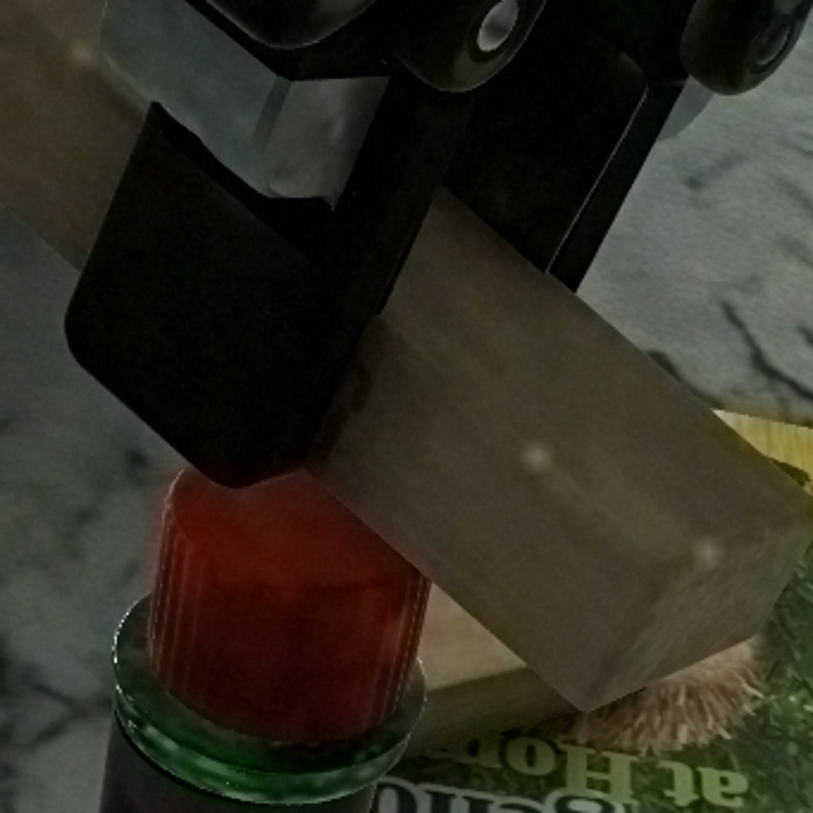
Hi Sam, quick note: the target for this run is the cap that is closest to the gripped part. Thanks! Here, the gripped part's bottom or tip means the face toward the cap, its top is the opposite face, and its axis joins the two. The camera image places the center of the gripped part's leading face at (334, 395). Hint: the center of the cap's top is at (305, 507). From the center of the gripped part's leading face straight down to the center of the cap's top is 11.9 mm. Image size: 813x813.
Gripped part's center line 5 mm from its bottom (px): (358, 348)
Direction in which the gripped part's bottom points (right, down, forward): [-0.49, 0.74, 0.46]
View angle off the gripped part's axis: 60°
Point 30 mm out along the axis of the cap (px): (368, 204)
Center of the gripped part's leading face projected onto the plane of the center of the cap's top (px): (310, 510)
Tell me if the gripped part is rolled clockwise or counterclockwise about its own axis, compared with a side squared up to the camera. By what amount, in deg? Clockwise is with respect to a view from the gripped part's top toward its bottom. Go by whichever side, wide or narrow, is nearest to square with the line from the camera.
Clockwise, 29°
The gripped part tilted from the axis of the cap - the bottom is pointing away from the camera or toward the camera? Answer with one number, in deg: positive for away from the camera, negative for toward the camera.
-3
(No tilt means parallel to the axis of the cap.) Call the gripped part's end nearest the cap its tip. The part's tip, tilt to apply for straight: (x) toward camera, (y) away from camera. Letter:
y
